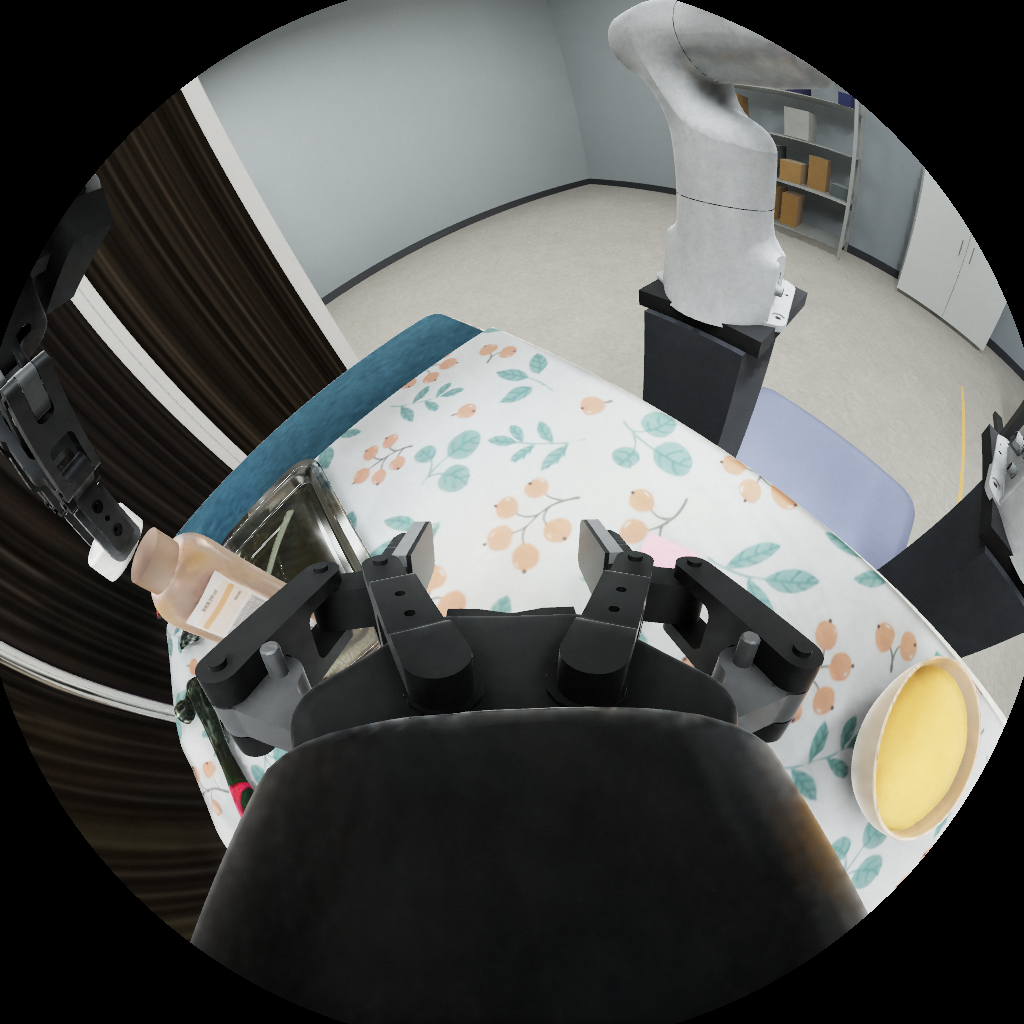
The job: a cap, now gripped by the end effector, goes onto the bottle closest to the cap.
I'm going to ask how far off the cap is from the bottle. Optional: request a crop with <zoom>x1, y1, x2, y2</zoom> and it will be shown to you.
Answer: <zoom>60, 510, 190, 640</zoom>
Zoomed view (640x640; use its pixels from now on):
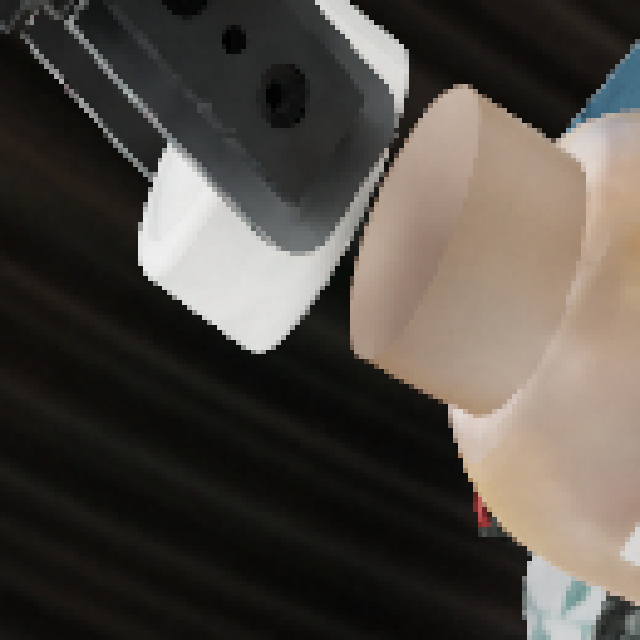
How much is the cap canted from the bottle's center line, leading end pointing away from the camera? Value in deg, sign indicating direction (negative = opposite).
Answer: 0
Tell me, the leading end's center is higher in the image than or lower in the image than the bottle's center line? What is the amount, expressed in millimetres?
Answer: 3.1 mm lower
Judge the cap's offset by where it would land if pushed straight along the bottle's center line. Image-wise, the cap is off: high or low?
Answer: Low
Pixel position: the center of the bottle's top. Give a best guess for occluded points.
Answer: (410, 219)
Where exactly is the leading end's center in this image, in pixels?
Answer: (322, 195)
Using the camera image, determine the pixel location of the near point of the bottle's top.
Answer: (449, 241)
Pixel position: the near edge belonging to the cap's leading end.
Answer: (360, 220)
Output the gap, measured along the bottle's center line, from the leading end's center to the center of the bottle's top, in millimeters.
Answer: 14.4
